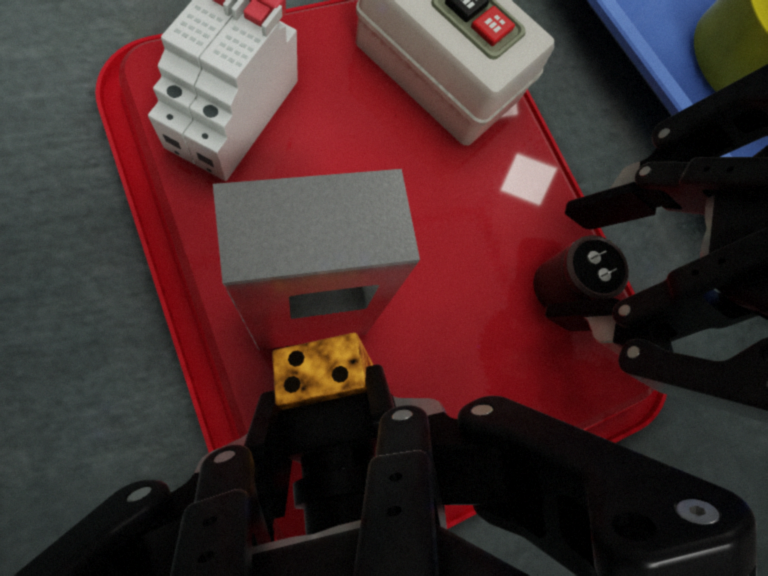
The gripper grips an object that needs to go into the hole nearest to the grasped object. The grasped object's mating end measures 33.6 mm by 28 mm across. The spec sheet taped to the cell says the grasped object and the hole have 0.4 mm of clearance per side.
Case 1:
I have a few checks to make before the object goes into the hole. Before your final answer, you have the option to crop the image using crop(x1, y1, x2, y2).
crop(140, 206, 510, 576)
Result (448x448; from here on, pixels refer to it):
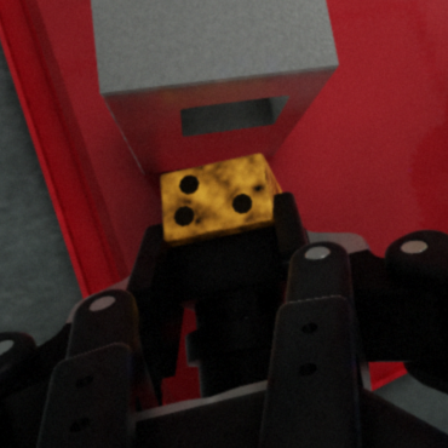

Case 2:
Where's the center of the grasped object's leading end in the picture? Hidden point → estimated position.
(225, 182)

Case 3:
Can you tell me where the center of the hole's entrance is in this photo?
(232, 117)

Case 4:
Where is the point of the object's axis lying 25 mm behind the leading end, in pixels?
(236, 270)

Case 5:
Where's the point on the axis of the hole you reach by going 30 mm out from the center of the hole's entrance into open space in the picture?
(248, 223)

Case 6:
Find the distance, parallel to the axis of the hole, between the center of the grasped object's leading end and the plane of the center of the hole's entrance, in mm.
17 mm

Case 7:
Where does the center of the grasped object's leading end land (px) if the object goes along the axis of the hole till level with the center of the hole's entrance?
(217, 123)

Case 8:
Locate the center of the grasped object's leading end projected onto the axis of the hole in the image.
(241, 177)

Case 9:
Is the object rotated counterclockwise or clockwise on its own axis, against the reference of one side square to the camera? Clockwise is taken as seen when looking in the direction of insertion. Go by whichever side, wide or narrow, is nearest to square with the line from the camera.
counterclockwise

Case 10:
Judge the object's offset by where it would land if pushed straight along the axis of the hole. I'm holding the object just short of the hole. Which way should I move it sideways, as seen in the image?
Right.

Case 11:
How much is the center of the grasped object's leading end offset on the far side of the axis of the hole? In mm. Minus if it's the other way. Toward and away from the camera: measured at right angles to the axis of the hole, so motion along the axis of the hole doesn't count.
5

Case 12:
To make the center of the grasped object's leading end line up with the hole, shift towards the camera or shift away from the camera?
towards

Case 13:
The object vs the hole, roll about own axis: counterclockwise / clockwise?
counterclockwise

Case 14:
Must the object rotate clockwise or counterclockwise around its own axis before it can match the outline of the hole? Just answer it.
clockwise

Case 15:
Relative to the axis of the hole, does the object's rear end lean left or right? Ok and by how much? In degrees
left, 1°

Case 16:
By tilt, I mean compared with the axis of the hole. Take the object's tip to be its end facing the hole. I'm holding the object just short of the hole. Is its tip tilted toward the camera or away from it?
Away from the camera.
